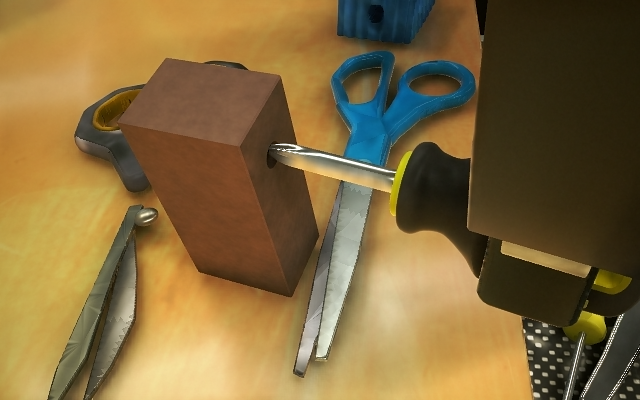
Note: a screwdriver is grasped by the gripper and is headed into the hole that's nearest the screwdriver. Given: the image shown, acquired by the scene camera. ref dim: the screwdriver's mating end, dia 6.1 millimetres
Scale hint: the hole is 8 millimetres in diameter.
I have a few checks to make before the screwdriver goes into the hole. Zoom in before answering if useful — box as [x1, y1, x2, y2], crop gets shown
[230, 50, 400, 220]
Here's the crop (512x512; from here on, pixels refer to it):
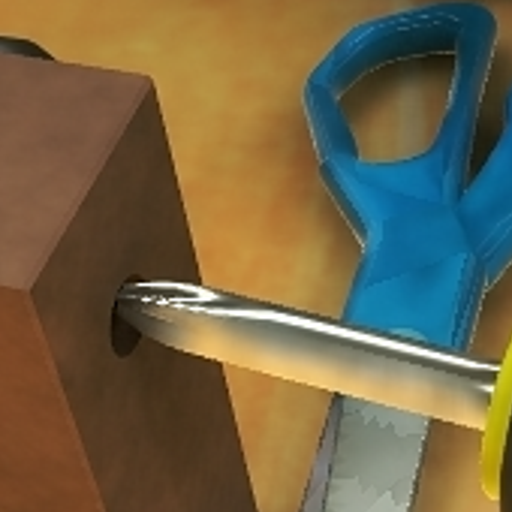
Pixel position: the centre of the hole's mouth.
[129, 316]
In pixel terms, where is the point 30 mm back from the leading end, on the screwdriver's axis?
[435, 383]
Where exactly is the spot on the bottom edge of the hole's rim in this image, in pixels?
[121, 358]
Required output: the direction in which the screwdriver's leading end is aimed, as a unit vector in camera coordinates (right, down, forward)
[-0.92, -0.26, 0.30]
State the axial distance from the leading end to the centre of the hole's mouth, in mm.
0.9 mm
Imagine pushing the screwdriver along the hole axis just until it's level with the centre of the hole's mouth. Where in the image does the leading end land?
[111, 297]
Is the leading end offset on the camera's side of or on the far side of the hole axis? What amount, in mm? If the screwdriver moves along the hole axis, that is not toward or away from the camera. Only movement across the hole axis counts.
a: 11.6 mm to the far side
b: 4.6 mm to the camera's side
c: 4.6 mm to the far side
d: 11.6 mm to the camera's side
b
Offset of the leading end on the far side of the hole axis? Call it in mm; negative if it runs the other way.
-4.6
